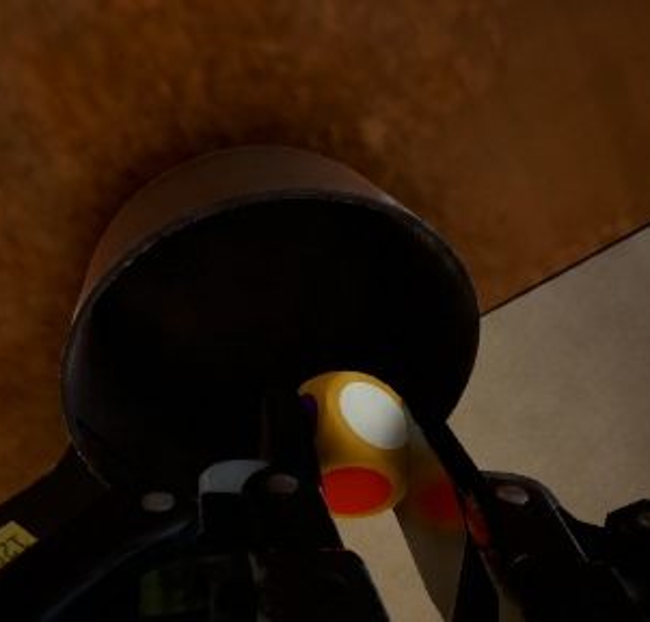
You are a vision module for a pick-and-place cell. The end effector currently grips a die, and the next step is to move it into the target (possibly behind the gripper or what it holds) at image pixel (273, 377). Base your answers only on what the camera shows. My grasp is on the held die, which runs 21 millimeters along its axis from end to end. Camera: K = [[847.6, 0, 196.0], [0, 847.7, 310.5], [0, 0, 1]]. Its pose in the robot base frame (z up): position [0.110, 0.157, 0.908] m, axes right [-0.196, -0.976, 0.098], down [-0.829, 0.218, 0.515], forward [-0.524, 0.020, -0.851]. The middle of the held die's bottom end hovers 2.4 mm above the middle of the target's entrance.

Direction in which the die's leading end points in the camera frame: [0.03, -0.69, 0.73]
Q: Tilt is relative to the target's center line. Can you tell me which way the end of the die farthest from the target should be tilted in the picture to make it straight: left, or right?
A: Right
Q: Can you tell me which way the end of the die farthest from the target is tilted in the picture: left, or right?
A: Left
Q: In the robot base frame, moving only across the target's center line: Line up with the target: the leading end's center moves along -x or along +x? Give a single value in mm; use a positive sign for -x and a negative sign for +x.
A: -8
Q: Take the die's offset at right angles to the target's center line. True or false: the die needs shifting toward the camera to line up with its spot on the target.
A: True
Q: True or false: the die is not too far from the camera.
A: False
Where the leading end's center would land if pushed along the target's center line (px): (338, 396)
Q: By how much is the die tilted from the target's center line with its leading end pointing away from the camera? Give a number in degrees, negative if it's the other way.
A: -9.2
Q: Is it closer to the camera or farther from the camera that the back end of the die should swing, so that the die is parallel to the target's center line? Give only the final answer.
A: Closer
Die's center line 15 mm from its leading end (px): (348, 463)
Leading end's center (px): (340, 403)
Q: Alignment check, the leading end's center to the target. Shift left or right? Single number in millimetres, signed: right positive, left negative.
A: -11
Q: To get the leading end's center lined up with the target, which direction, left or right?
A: Left
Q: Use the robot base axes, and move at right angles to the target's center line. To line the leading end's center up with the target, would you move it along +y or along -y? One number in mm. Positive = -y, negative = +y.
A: -12
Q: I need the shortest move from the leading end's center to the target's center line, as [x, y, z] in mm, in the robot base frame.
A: [8.4, 12.4, 0.0]
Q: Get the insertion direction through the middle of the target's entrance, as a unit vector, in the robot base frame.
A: [0.00, 0.00, -1.00]
